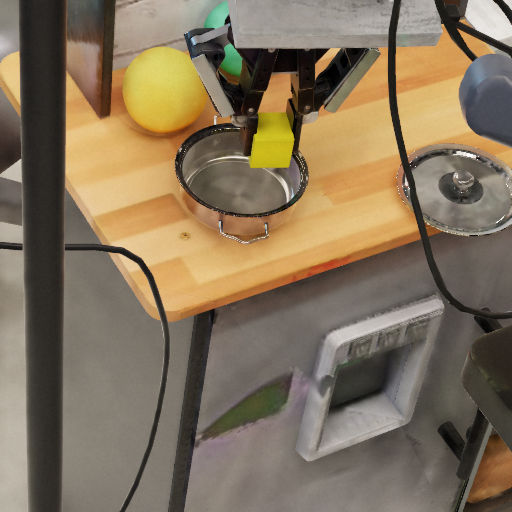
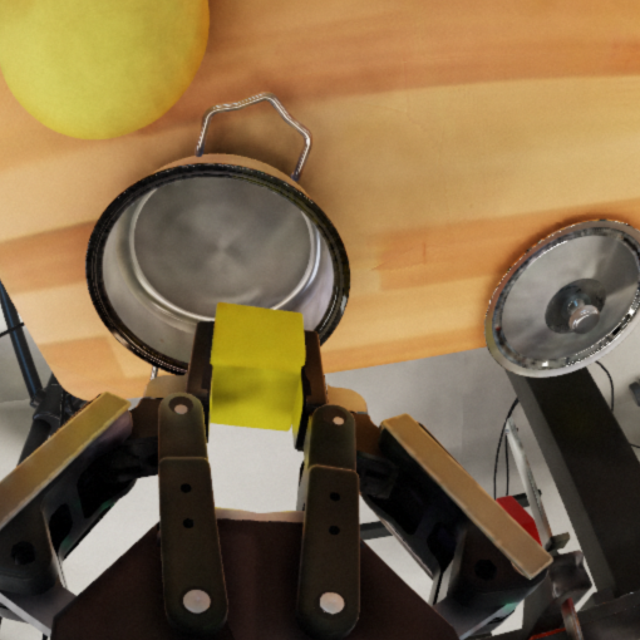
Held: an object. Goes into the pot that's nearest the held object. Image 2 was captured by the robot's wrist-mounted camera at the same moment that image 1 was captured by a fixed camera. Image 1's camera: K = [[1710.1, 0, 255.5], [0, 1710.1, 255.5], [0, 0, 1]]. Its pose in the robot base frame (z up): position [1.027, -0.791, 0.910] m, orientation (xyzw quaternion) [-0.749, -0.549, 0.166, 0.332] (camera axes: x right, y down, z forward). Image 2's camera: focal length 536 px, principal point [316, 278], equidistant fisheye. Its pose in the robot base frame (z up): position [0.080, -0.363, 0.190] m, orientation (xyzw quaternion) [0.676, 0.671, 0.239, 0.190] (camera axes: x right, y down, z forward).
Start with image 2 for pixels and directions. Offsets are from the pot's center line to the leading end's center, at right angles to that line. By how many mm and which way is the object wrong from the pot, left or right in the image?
15.4 mm right

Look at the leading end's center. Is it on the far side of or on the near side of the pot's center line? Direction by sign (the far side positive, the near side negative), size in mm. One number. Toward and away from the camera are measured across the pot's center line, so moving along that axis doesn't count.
5.6

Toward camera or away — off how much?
5.6 mm away from the camera.

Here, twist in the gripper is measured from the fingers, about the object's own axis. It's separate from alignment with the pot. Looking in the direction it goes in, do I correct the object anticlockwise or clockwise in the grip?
anticlockwise

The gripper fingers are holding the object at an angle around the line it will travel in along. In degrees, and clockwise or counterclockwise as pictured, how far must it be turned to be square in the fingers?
3 degrees, counterclockwise

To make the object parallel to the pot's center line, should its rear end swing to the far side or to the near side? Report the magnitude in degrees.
near side, 1 degree

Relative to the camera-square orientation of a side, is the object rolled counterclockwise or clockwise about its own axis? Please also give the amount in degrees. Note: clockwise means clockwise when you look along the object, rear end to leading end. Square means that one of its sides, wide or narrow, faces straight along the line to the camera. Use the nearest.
clockwise, 7 degrees
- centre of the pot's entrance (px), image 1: [242, 168]
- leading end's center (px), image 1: [266, 154]
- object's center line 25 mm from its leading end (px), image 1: [271, 129]
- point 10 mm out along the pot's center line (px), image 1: [243, 158]
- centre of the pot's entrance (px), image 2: [215, 289]
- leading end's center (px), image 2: [254, 337]
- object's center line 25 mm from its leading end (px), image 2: [252, 390]
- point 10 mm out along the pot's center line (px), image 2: [213, 306]
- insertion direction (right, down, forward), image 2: [-0.07, -0.58, 0.81]
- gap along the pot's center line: 18.8 mm
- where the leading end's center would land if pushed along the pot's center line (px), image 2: [255, 304]
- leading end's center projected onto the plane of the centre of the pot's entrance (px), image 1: [263, 172]

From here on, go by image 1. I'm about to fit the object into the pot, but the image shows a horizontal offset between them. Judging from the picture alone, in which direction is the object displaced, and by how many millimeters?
Right, 16.3 mm.

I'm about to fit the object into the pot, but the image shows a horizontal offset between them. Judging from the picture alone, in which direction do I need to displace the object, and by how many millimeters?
Left, 16.3 mm.
